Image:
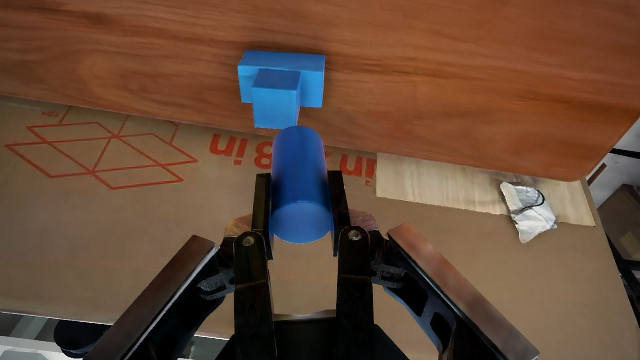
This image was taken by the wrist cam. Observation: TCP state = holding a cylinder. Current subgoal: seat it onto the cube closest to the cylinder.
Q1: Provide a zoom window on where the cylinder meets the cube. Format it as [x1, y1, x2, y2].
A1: [200, 20, 440, 260]
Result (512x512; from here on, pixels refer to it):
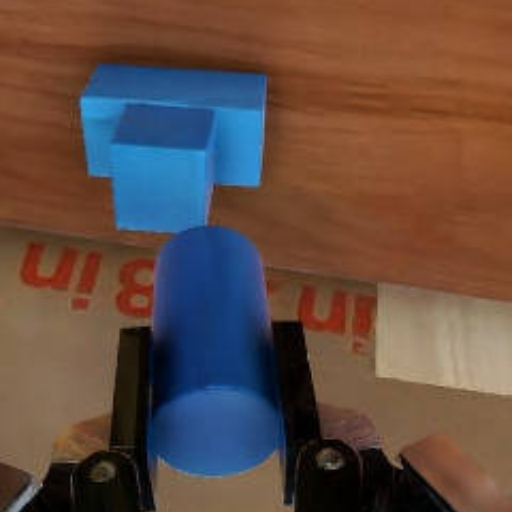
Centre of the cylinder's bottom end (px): (208, 269)
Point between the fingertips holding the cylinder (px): (212, 351)
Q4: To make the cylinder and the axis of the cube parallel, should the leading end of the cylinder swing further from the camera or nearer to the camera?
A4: Nearer
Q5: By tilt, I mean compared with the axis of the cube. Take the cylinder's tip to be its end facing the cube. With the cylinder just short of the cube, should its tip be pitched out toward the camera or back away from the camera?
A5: Out toward the camera
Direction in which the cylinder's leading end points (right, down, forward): [-0.07, -0.66, 0.75]
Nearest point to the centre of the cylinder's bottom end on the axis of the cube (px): (139, 256)
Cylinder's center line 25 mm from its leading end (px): (211, 327)
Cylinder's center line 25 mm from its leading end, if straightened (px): (198, 329)
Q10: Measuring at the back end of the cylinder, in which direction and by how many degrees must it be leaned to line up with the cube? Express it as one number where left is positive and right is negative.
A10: +7°
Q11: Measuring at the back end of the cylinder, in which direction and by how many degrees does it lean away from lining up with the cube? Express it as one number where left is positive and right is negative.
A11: -7°
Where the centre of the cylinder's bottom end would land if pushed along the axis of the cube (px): (220, 204)
